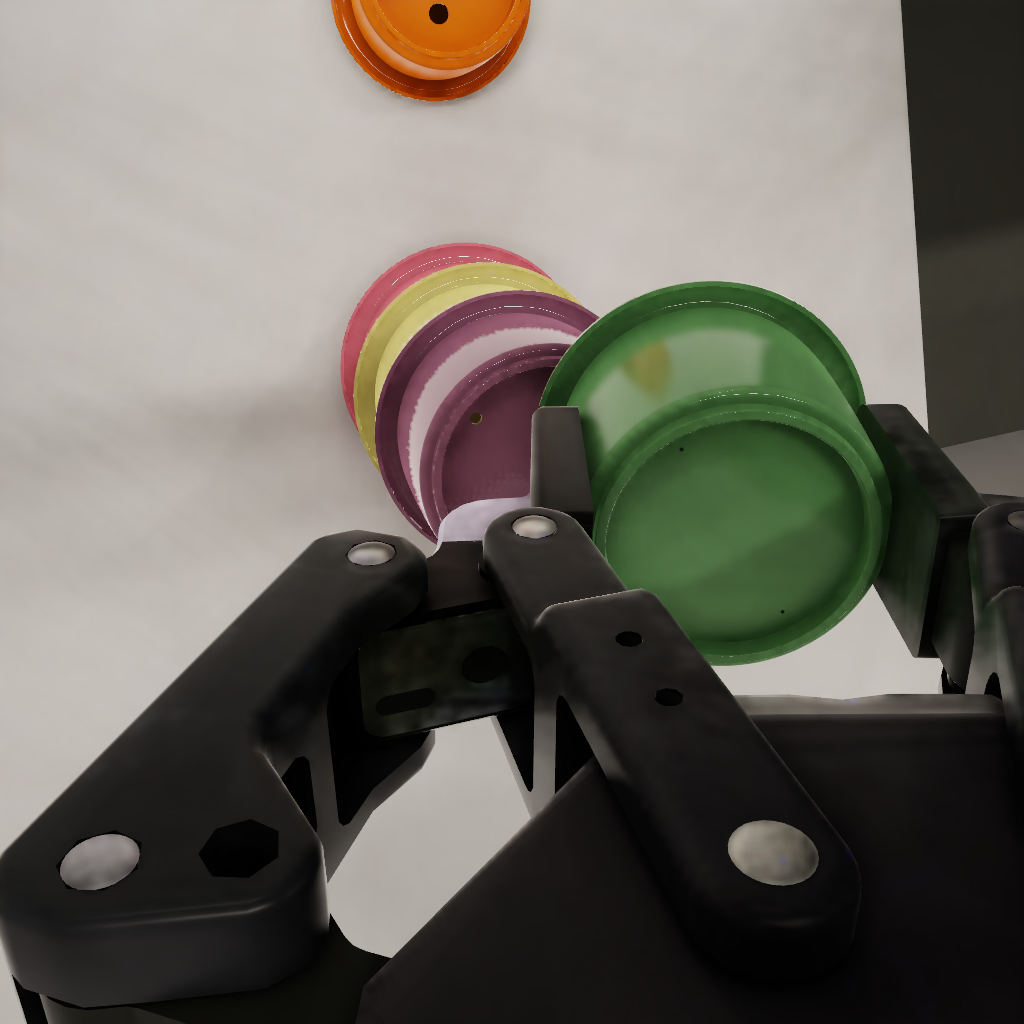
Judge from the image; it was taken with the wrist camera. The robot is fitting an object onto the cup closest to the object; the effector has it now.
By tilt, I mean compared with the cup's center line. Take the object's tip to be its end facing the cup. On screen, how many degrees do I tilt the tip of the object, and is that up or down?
9.5°, down
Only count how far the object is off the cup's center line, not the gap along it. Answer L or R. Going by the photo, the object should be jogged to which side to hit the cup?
L
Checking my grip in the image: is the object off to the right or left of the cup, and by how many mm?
Right, 21.4 mm
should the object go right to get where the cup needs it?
no
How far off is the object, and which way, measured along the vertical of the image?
9.6 mm toward the top
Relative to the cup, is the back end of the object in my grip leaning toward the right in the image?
No
